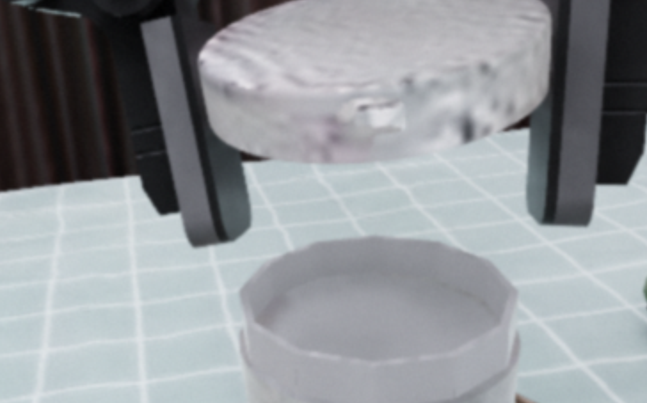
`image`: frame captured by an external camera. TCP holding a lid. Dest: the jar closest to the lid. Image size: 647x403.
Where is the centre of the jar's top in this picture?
[374, 290]

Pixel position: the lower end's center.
[371, 91]

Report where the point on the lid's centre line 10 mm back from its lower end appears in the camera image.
[366, 32]

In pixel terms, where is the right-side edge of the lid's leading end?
[547, 72]

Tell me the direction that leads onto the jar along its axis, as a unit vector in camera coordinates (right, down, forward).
[0.09, 0.92, 0.38]

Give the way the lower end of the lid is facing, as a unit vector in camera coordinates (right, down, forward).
[0.17, 0.87, 0.47]

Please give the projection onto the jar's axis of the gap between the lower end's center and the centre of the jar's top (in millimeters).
36 mm

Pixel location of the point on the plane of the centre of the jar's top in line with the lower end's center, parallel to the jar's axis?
[375, 284]

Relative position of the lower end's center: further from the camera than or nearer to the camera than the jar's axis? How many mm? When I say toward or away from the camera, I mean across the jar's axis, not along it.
Further, 2 mm

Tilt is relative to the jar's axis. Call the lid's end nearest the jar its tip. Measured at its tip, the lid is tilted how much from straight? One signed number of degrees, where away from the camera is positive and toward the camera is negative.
+7°

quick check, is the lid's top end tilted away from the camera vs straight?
no
